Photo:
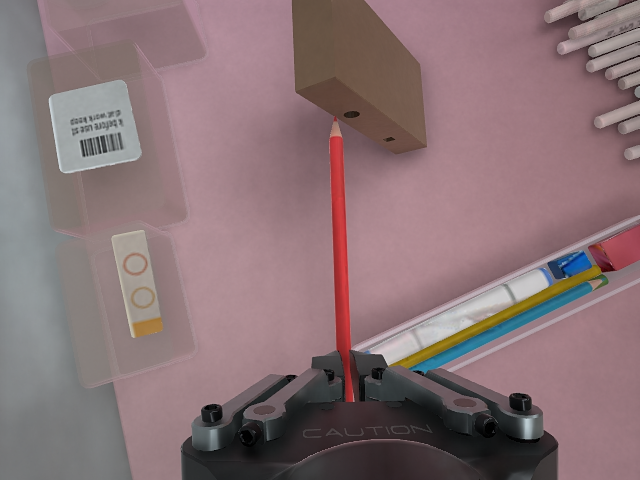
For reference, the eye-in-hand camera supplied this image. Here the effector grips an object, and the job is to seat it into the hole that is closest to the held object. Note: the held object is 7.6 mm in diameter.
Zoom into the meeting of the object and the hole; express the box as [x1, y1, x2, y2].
[280, 90, 380, 190]
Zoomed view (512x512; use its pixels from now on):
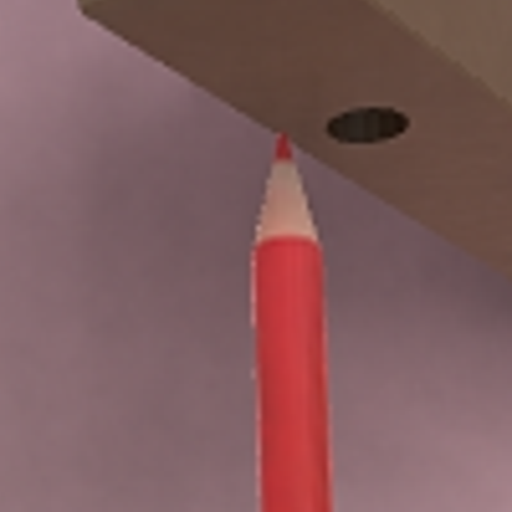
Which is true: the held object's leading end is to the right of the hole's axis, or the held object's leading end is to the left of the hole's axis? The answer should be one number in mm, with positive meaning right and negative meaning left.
-9.2
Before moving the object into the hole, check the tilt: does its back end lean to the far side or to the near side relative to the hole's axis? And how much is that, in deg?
2.3° to the near side
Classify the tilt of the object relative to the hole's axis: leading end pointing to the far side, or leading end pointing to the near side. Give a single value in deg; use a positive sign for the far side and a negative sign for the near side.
+2.3
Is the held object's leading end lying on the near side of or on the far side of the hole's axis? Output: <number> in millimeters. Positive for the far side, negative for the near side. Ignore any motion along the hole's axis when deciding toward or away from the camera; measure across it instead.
-3.7
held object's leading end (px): (282, 134)
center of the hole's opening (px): (367, 126)
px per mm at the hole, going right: 9.2
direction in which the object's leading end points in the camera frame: [-0.03, -0.98, 0.19]
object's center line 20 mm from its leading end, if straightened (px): (291, 313)
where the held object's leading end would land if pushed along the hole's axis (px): (281, 118)
